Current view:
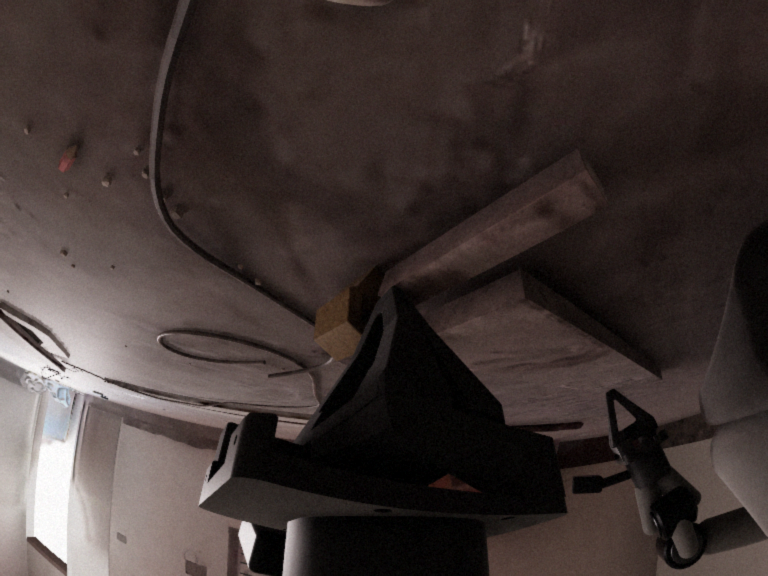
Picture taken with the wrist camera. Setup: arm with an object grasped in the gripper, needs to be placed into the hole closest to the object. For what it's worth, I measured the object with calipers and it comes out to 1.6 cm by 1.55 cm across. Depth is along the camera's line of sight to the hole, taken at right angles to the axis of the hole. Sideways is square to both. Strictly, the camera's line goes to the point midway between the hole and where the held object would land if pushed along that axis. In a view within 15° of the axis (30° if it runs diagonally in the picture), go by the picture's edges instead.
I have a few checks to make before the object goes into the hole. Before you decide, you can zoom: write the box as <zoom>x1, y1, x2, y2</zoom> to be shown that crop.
<zoom>330, 180, 500, 350</zoom>
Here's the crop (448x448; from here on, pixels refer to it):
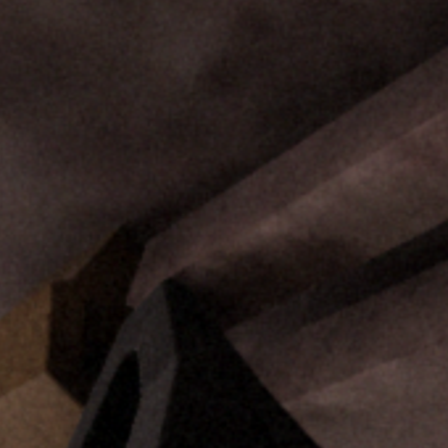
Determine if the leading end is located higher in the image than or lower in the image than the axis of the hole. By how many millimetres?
4.3 mm higher
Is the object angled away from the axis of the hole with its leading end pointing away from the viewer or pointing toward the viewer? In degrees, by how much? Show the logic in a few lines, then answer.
If it were straight, the object would be seen about 45° from end-on
It's seen about 46° from end-on
Its back end leans 46 - 45 = 1° away from the viewer, so its leading end points toward the viewer
Answer: 1 degree toward
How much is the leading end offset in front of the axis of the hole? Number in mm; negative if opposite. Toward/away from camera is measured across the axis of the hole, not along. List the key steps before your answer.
Leading end at x=168, y=295, hole at x=119, y=348
Gap along the axis ≈ 13.0 mm
Pushed straight in, it lands at x=127, y=318
Its miss has a component of 21.7 px away from the viewer
Scale that way ≈ 3.83 px/mm
Offset = 21.7 / 3.83 = 5.7 mm
Answer: -5.7
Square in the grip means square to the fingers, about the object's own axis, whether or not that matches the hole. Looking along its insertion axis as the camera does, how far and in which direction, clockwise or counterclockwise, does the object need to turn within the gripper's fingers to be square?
It needs to turn 8° counterclockwise in the fingers.
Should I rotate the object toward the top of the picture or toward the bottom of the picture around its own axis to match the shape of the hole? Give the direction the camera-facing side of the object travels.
down
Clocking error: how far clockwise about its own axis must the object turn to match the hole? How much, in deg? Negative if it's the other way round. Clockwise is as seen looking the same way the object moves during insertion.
-18
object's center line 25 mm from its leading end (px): x=260, y=242
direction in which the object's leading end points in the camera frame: [-0.60, 0.36, 0.71]
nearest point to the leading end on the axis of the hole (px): x=160, y=326
